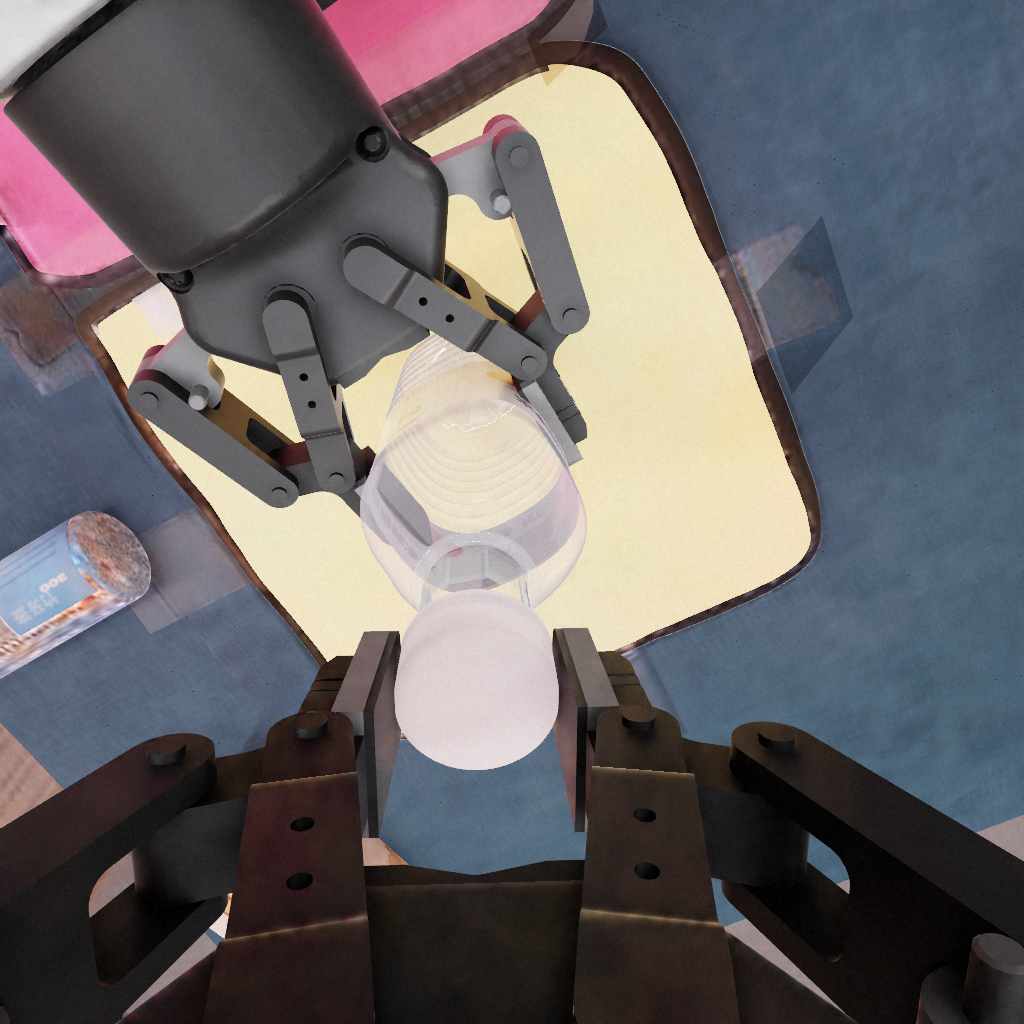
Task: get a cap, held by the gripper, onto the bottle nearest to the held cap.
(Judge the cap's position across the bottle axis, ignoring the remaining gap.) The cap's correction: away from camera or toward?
Away from the camera.

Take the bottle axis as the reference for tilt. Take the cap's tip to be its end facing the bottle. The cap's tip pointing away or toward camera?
away

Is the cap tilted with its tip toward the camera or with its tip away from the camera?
It's tilted 3° with its tip away from the camera.

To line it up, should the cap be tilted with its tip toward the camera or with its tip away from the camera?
Tilt it 3° with its tip toward the camera.
